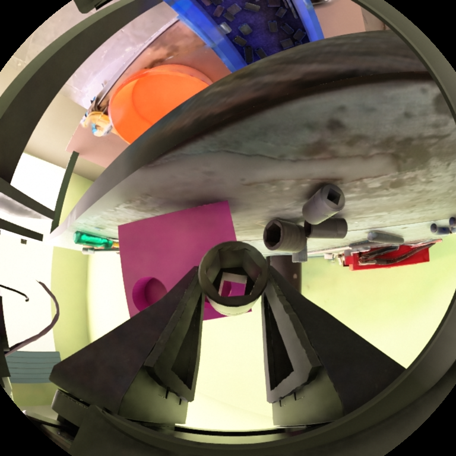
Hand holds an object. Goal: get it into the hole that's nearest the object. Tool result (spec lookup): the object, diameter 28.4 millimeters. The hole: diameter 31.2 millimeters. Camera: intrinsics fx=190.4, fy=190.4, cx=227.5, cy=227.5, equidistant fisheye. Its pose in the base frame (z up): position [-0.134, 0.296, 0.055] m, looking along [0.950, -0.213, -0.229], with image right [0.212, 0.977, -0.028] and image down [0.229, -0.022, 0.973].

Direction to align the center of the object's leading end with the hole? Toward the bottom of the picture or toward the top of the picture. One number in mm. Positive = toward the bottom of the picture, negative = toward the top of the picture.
-0.8
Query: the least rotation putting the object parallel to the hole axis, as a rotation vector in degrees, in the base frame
[4, 18, 0]
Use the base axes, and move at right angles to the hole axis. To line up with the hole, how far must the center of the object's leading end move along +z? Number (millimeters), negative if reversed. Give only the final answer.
-0.3
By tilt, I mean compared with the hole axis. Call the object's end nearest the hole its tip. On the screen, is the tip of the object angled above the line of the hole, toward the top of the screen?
No
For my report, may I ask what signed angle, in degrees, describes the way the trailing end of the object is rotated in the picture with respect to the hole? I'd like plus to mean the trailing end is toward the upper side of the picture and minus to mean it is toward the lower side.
+19°
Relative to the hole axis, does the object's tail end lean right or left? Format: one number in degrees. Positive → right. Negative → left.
1
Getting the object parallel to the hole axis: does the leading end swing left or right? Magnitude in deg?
1 degree right
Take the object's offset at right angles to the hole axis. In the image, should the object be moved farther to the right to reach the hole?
No
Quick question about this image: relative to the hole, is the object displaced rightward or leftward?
It's displaced rightward.
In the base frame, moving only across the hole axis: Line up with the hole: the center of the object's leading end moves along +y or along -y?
-y
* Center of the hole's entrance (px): [209, 287]
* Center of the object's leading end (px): [232, 292]
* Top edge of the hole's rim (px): [209, 265]
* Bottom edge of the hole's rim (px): [209, 308]
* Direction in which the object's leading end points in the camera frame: [0.01, 0.53, 0.85]
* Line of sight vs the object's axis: 13 degrees
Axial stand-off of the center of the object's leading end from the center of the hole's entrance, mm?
Can't tell exactly from nearly end-on: roughly 18 to 33 mm. A side view would help.
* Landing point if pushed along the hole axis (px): [232, 288]
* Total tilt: 19 degrees
